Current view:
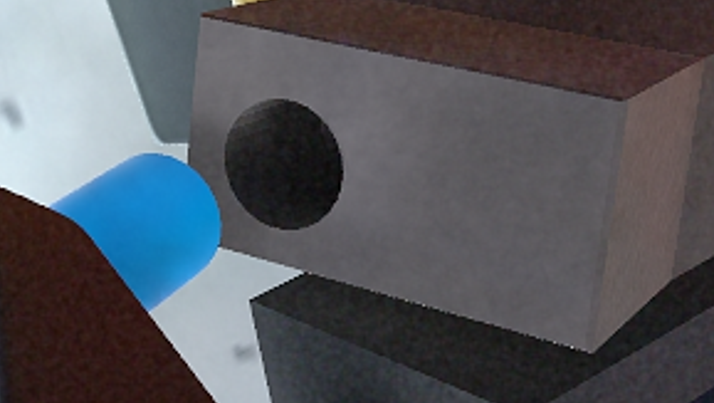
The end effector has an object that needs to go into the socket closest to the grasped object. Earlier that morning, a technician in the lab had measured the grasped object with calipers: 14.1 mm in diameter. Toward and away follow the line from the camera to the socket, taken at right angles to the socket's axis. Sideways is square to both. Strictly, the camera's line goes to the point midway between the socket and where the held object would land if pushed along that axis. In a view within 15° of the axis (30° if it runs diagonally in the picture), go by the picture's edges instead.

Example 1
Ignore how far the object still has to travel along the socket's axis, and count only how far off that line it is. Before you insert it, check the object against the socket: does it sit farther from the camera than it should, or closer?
Farther
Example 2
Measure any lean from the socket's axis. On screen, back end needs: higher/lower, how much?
Higher, 6.4°
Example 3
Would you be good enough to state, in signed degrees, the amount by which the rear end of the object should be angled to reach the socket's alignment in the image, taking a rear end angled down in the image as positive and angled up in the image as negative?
-6.4°
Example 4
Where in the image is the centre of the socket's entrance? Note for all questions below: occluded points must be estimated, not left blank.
(282, 164)
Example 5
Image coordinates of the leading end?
(163, 215)
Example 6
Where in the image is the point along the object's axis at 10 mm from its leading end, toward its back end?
(119, 245)
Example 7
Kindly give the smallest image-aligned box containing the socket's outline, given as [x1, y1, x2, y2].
[224, 98, 343, 229]
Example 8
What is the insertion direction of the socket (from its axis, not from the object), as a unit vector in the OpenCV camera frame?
[0.54, -0.11, 0.84]
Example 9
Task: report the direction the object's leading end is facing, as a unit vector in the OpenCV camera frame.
[0.46, -0.20, 0.87]
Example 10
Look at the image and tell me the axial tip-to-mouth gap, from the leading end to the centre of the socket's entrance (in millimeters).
26.0
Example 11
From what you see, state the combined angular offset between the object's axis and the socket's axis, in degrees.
6.8
